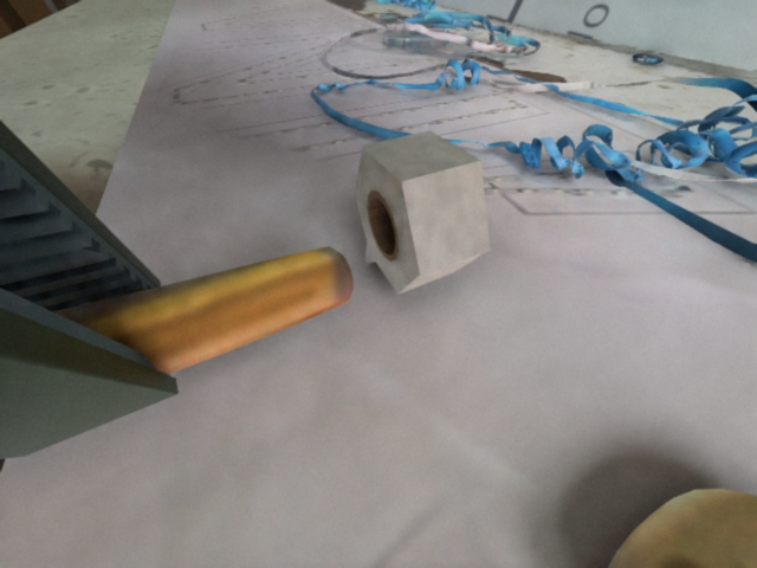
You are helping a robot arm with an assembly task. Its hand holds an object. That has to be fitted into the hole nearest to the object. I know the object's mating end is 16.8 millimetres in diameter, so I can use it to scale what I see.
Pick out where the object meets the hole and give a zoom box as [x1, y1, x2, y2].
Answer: [30, 20, 490, 480]
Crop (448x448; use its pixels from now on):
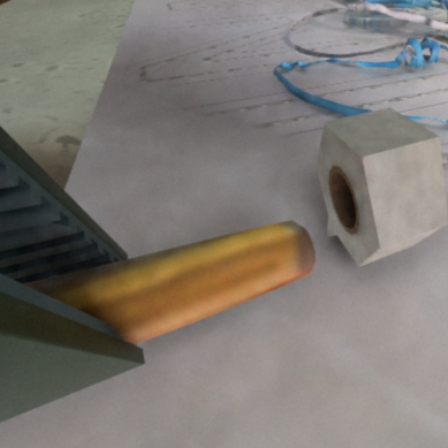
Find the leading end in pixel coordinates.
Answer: [308, 246]
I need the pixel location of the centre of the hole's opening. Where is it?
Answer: [342, 201]
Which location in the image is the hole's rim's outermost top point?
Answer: [333, 172]
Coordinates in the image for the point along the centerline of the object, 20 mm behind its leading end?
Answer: [234, 267]
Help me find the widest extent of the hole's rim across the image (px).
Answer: 58
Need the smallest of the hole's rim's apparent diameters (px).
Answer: 19
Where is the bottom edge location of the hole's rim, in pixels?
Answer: [351, 229]
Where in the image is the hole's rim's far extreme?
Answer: [334, 205]
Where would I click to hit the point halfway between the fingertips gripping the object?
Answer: [68, 323]
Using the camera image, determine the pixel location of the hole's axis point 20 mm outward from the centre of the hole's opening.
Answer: [279, 221]
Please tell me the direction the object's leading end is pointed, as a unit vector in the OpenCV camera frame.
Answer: [0.89, -0.28, 0.37]
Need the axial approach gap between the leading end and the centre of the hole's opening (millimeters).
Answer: 15.1
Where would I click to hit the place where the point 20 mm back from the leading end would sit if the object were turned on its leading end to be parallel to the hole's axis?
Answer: [236, 271]
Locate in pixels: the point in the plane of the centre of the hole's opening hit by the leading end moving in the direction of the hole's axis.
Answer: [356, 229]
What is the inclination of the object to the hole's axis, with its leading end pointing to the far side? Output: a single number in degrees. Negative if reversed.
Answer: 5.8
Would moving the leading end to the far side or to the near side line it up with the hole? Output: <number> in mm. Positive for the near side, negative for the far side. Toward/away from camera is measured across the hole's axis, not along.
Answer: -4.1
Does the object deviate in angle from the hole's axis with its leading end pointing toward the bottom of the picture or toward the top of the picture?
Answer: down
